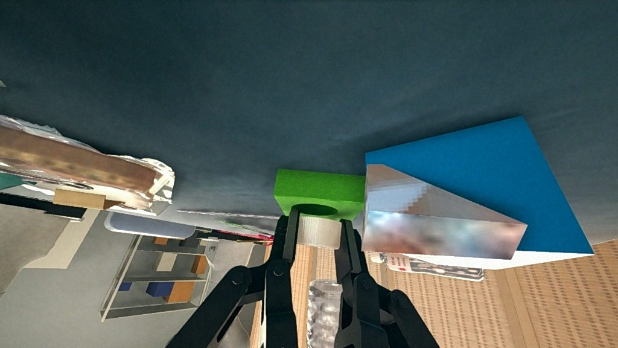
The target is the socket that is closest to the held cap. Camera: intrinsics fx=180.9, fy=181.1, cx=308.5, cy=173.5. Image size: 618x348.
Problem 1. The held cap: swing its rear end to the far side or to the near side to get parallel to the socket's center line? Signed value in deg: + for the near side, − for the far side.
4
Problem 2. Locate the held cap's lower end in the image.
(318,220)
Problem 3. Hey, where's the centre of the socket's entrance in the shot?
(314,210)
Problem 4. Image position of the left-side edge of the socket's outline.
(291,208)
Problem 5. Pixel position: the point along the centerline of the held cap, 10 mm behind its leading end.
(317,234)
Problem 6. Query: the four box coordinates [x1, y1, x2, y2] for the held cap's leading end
[296, 216, 341, 224]
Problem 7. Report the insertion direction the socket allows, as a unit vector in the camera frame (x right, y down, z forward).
[0.09, -0.90, 0.42]
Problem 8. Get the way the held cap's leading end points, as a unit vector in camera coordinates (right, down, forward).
[0.12, -0.93, 0.36]
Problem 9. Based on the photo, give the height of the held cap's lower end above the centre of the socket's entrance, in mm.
6.5 mm
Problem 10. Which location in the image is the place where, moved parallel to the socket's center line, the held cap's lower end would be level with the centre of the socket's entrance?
(319,211)
